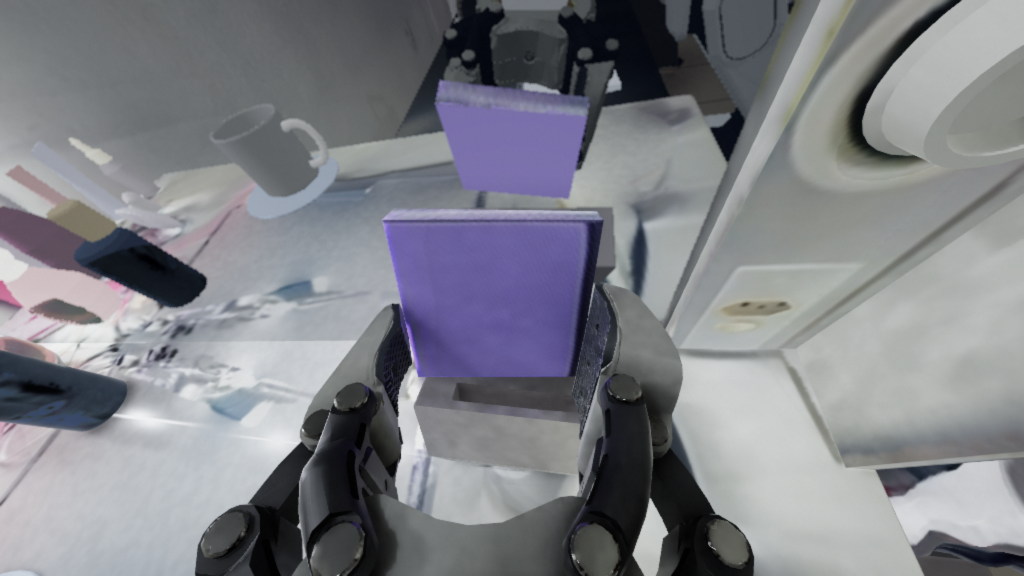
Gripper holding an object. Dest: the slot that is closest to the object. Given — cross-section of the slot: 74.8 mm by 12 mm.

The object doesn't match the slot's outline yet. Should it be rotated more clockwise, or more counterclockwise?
It should be rotated more clockwise.
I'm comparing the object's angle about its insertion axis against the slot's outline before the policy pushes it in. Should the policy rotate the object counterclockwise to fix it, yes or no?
No.
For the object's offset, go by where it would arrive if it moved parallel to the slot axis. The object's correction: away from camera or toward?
Away from the camera.
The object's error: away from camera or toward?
Toward the camera.
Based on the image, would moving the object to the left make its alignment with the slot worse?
Yes
